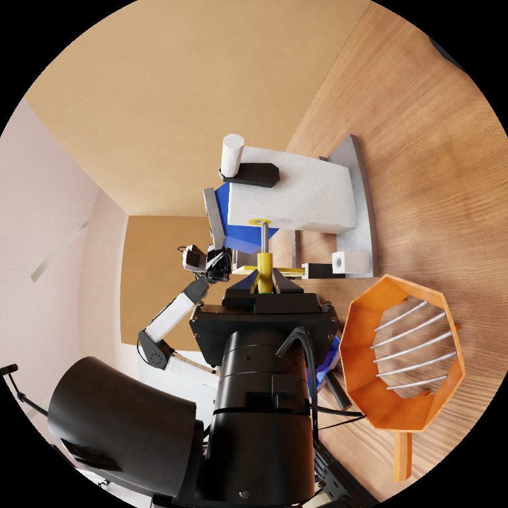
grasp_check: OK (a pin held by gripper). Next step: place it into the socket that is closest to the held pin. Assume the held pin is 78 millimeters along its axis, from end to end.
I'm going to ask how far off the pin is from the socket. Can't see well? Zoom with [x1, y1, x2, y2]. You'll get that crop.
[210, 190, 310, 290]
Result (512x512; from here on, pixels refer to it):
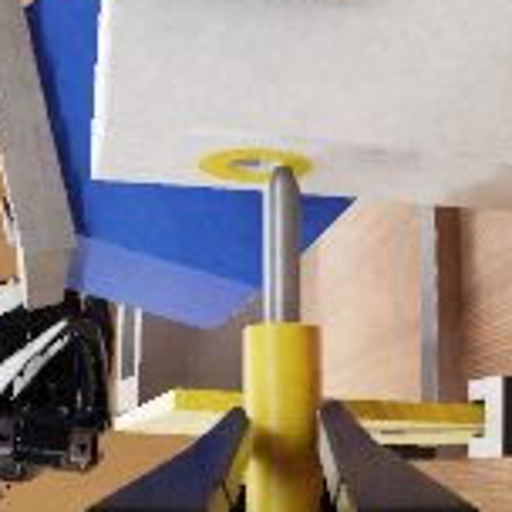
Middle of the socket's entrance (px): [255, 166]
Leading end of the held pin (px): [282, 167]
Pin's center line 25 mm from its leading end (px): [282, 277]
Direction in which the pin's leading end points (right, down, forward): [0.01, -0.99, 0.15]
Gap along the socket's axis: 0.8 mm
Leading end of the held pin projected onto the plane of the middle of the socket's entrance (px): [282, 164]

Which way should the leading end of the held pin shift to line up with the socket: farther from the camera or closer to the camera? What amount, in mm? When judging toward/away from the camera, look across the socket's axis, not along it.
Can't tell exactly from this view: somewhere between 1.0 mm closer and 11.0 mm farther. I'd look again from closer, or from another side.

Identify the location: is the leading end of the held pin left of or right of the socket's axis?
Right

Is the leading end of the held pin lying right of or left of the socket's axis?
Right
